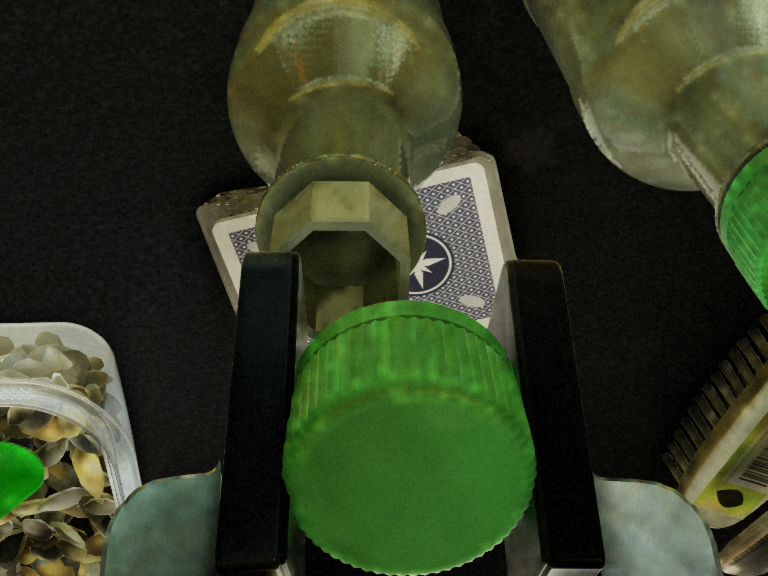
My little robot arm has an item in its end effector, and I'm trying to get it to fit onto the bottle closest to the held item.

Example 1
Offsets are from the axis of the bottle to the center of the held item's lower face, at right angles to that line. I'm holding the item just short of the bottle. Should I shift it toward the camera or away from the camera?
I should shift it away from the camera.
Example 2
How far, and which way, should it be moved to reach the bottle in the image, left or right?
8 mm left
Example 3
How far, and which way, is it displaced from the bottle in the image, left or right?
8 mm right
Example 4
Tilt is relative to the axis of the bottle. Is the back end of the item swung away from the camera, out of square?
No
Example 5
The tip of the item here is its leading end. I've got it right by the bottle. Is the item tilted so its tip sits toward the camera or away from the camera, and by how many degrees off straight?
Tip away from the camera, 5°
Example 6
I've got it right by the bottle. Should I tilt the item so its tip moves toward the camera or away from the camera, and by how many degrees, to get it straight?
Tip toward the camera, 5°
